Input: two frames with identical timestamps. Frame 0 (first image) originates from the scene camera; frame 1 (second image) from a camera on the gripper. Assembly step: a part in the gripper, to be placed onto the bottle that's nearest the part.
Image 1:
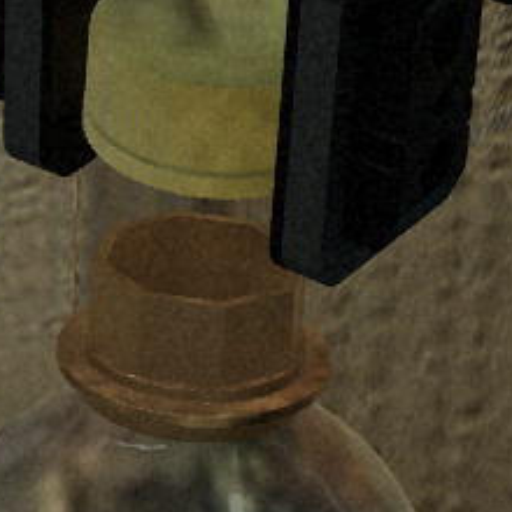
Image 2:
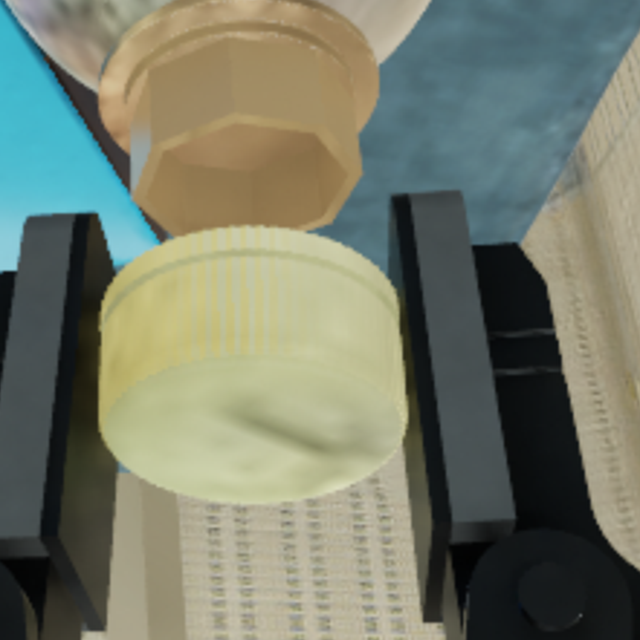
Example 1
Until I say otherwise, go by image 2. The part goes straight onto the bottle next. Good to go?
Not yet. Swing the part's tail end 3 deg right and 6 deg farther from the camera, pivoting on its leading end. Then guide it straight on.
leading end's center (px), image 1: (217, 128)
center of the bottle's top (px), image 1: (200, 257)
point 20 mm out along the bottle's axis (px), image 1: (213, 98)
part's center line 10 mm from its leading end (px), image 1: (222, 51)
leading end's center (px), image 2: (250, 319)
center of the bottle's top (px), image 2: (246, 186)
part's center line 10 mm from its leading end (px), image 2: (250, 403)
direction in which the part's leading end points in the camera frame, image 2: [0.01, -0.83, 0.56]
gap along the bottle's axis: 16.3 mm
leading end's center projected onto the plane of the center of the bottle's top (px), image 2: (241, 189)
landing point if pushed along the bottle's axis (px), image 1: (207, 257)
